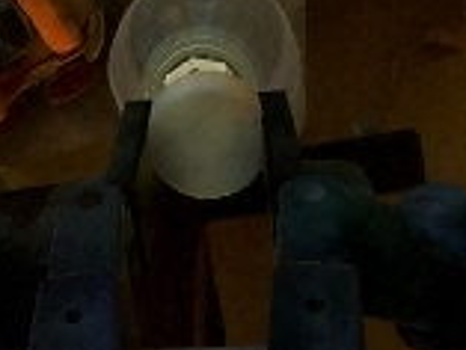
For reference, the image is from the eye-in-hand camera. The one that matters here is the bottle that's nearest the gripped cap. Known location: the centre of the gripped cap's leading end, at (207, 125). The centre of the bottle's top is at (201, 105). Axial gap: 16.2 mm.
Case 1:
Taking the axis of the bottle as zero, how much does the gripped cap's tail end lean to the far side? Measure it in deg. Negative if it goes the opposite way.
5
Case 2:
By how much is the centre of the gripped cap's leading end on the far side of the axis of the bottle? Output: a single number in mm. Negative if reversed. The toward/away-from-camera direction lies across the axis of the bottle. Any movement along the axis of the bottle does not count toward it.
0.3
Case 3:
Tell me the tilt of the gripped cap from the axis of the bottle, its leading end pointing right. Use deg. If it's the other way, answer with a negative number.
0
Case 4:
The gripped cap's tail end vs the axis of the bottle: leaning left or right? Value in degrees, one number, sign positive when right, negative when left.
0
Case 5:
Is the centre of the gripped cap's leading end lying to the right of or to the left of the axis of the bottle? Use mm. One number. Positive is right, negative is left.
1.7
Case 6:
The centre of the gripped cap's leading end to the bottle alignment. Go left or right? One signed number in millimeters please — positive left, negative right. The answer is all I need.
1.7
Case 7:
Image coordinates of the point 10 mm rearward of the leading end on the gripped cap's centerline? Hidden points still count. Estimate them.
(207, 143)
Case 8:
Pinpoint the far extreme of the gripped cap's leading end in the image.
(205, 179)
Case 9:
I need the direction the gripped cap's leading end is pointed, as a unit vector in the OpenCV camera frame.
[0.05, -0.23, 0.97]
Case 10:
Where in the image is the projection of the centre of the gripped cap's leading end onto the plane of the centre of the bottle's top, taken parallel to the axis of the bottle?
(208, 106)
